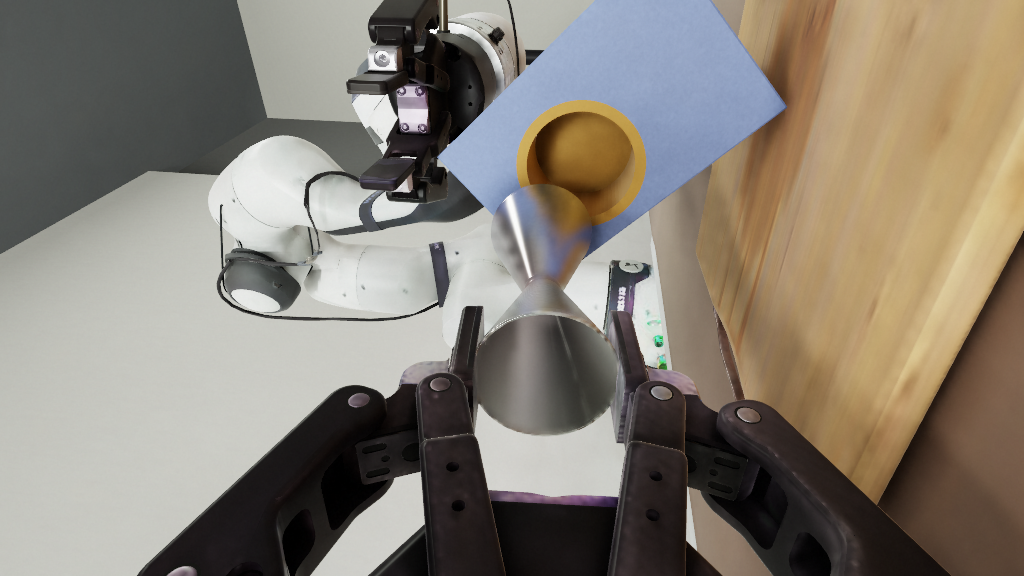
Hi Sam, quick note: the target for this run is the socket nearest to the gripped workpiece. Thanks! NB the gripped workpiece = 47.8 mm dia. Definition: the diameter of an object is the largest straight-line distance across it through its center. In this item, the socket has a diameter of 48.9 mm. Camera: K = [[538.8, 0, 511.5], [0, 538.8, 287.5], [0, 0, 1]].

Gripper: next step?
Tilt the gripped workpiece's rear end 6° left and 3° to the far side, pivoting on its leading end. Shift the gripped workpiece 11 mm right and 32 mm to the near side. Then slide it straight in.

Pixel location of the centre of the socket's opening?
[580, 167]

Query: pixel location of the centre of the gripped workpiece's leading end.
[541, 233]

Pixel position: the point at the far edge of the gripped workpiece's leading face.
[532, 278]

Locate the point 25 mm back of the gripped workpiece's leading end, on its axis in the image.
[541, 253]

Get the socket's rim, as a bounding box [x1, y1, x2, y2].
[526, 111, 635, 217]

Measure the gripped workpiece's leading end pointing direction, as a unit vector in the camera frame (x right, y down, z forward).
[0.04, -0.44, 0.90]

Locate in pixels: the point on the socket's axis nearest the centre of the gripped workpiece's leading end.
[579, 171]

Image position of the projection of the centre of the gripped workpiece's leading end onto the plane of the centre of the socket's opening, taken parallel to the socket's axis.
[542, 227]
